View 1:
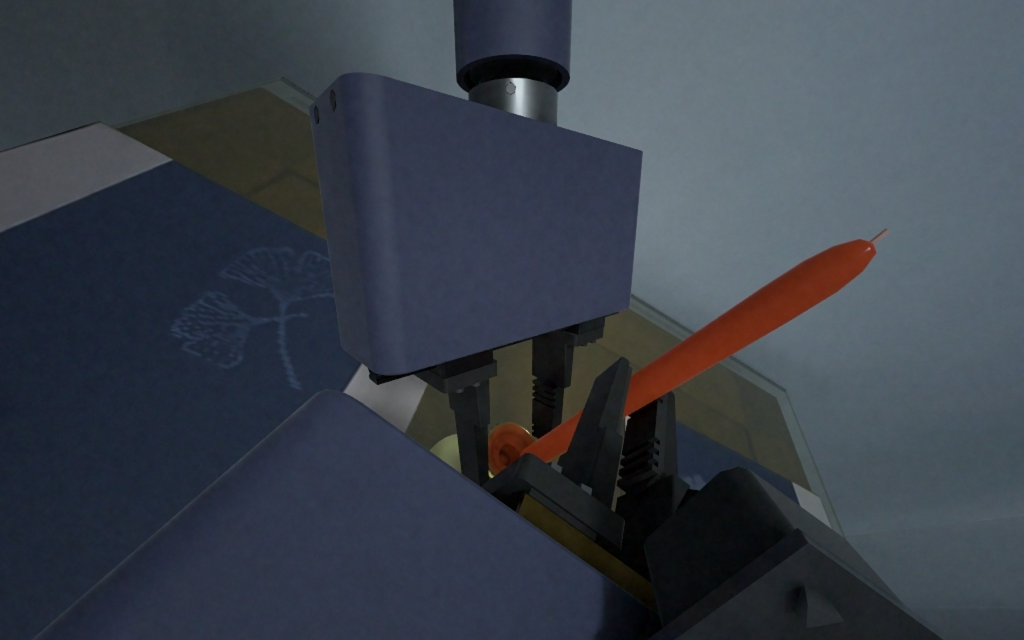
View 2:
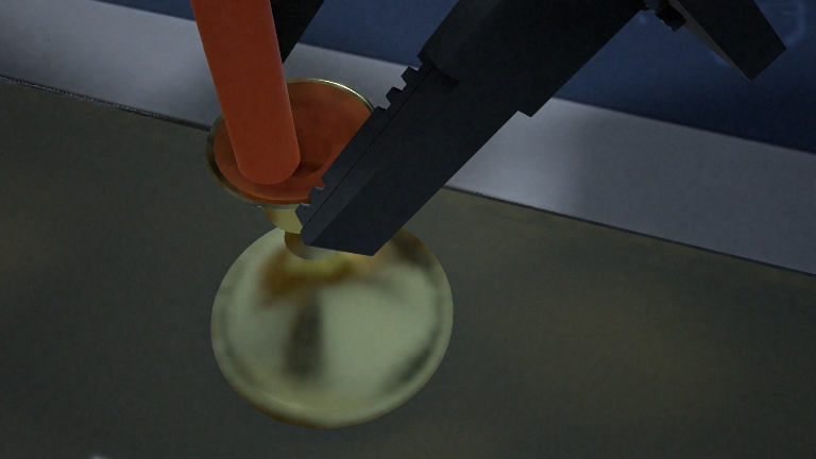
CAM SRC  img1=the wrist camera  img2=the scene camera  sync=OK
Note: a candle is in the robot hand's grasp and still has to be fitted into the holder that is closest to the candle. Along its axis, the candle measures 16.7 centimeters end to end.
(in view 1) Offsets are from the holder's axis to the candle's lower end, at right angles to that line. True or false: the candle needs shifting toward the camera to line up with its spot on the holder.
True

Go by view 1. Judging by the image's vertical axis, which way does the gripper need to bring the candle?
Up

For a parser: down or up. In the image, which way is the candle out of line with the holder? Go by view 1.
down

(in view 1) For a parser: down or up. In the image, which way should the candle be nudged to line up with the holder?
up

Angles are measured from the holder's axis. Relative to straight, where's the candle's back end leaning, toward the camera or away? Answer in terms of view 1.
It's leaning toward the camera.
